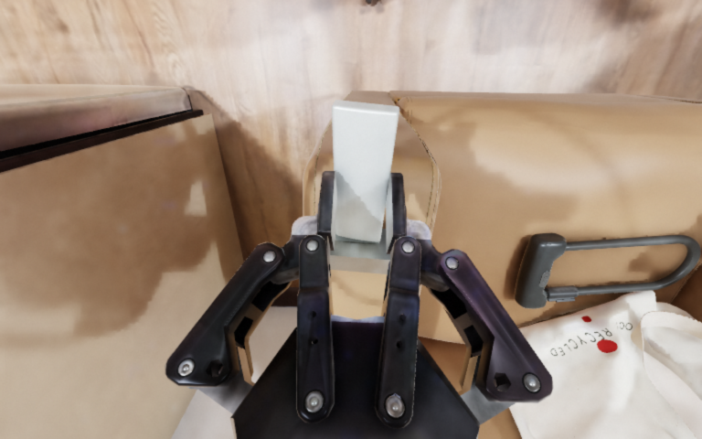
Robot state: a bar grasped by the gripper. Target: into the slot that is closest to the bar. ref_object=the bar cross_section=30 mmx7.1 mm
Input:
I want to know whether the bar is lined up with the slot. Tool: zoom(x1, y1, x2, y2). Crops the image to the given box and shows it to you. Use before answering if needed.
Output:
zoom(240, 80, 460, 300)
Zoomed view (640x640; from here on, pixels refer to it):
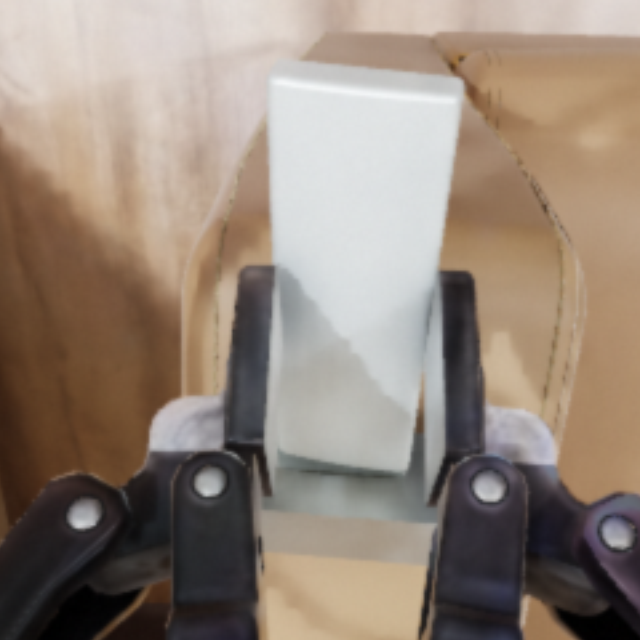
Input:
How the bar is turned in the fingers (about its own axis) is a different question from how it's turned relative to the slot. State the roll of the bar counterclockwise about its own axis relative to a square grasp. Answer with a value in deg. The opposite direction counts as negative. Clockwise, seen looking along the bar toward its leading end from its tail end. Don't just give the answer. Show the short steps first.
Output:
Across its leading end, its midline runs from (279, 444) to (408, 465)
Square in the fingers, that would run from (278, 452) to (409, 457)
So it's rolled about 9° clockwise
Answer: -9
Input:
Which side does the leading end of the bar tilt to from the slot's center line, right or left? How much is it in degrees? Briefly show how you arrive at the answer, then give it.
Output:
Leading end at (343, 454)
50 mm back along its center line: (353, 282)
If it were straight, that would be at (351, 309)
The difference has a component of 0.7 px right
At about 5.49 px/mm, that's 0.7 / 5.49 = 0.1 mm
Its tail end leans asin(0.1 / 50) = 0° that way
Answer: 0°
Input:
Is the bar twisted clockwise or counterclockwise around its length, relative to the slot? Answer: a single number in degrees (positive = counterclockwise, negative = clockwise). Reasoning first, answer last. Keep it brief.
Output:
Across its leading end, its midline runs from (279, 444) to (408, 465)
Matched to the slot, that would run from (278, 449) to (409, 460)
So it's rolled about 6° clockwise
Answer: -6
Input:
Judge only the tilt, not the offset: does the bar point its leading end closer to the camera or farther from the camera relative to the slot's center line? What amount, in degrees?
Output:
8° closer
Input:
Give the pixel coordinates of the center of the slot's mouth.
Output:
(340, 460)
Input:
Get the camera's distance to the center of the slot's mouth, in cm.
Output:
19.4 cm
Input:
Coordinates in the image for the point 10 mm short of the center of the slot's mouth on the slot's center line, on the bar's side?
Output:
(341, 437)
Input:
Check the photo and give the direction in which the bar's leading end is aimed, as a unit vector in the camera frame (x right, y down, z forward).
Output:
[-0.02, 0.68, 0.73]
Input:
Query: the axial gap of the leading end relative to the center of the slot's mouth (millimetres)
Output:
3.6
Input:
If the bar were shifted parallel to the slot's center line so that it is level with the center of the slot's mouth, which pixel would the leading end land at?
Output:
(343, 463)
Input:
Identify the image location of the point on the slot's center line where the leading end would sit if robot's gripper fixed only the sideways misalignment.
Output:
(340, 452)
